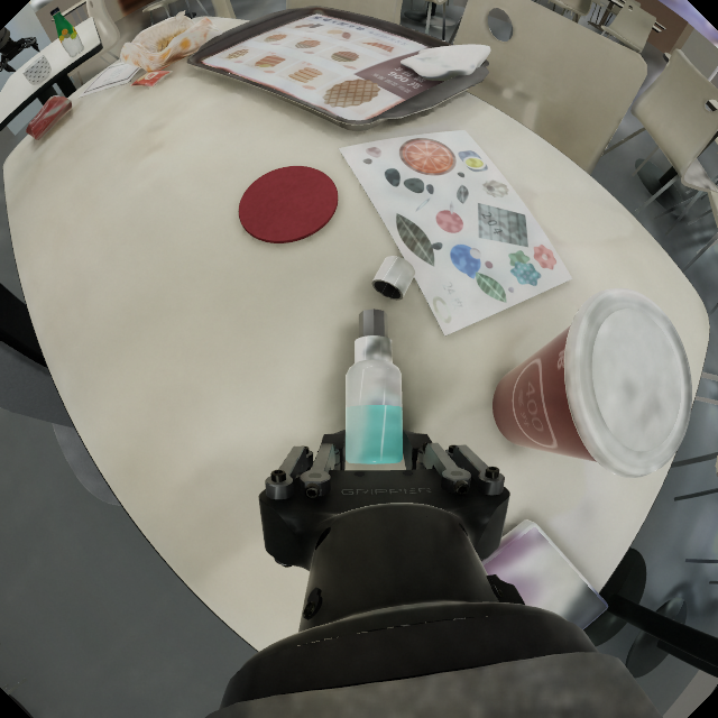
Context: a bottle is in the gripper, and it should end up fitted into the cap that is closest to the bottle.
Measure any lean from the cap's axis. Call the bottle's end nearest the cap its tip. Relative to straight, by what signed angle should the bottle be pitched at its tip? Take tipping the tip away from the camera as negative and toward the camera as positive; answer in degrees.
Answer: +5.7°

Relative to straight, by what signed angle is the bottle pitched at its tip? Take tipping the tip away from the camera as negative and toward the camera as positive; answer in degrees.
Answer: -5.7°

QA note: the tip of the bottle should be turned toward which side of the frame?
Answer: Right
